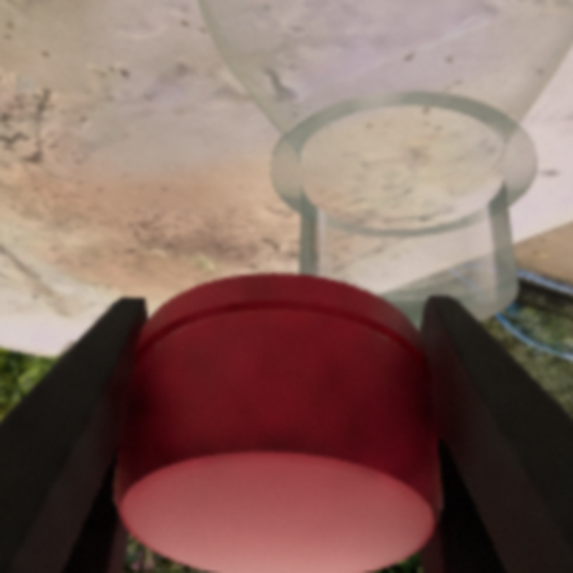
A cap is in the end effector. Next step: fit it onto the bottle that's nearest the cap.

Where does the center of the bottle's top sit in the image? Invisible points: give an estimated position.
(406, 293)
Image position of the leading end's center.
(280, 362)
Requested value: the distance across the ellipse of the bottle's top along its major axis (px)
220
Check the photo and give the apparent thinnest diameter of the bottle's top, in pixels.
87
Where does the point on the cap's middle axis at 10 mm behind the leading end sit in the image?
(278, 448)
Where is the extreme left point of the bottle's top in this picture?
(297, 292)
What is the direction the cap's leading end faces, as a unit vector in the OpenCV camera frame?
[0.05, -0.70, 0.72]
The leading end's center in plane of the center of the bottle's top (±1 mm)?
no
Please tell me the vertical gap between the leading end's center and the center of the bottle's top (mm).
9.0
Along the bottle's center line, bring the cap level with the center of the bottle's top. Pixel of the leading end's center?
(283, 287)
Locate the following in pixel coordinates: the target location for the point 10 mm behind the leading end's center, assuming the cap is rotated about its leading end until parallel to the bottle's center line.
(276, 456)
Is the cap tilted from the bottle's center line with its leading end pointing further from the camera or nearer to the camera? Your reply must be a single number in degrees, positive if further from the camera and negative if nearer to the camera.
13.8
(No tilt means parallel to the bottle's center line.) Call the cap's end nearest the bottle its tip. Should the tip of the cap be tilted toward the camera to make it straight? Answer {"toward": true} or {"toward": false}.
{"toward": true}
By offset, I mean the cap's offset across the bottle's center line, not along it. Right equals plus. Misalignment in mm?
-14.1 mm
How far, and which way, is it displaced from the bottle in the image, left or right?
14.1 mm left
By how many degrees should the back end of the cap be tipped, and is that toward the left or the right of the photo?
1.9°, toward the left.
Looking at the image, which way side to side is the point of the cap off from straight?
Left
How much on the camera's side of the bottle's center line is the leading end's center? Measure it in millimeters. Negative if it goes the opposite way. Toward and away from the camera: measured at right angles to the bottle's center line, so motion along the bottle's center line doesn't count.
1.4
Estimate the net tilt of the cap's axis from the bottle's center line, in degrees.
13.9
